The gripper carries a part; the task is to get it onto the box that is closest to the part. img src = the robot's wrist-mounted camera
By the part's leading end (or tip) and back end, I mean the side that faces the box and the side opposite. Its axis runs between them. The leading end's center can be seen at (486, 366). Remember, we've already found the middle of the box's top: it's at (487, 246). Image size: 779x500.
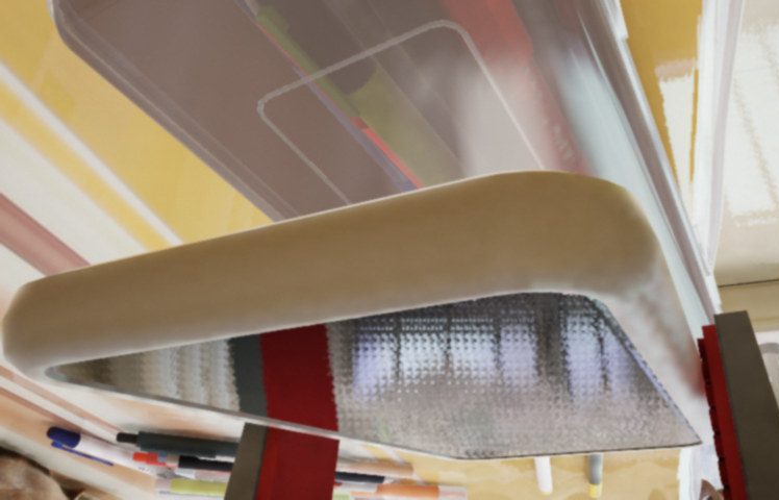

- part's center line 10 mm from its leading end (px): (490, 420)
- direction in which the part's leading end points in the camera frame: [-0.02, -0.93, 0.37]
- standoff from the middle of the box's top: 34.4 mm
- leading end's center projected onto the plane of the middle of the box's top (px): (477, 218)

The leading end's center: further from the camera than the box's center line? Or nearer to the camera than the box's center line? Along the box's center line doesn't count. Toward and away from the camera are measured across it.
nearer

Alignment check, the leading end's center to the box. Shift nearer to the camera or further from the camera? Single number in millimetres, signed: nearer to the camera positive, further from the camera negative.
-11.1

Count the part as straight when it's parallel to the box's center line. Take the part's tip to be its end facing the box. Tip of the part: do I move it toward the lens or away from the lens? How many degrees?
Away from the lens, 12°

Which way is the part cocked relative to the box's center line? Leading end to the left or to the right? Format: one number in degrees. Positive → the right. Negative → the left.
0

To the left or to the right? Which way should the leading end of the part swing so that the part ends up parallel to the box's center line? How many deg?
0 deg

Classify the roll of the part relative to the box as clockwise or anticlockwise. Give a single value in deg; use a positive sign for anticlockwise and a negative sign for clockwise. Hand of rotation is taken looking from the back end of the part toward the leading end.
-3
